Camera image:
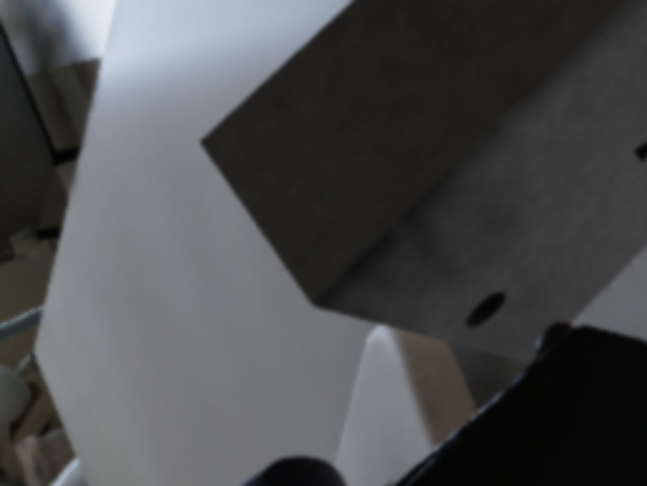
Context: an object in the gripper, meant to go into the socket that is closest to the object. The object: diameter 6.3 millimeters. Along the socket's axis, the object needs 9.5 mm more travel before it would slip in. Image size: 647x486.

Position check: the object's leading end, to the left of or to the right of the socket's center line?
right
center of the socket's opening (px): [486, 309]
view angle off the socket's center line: 69°
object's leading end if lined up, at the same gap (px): [525, 359]
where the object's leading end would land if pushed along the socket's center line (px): [506, 283]
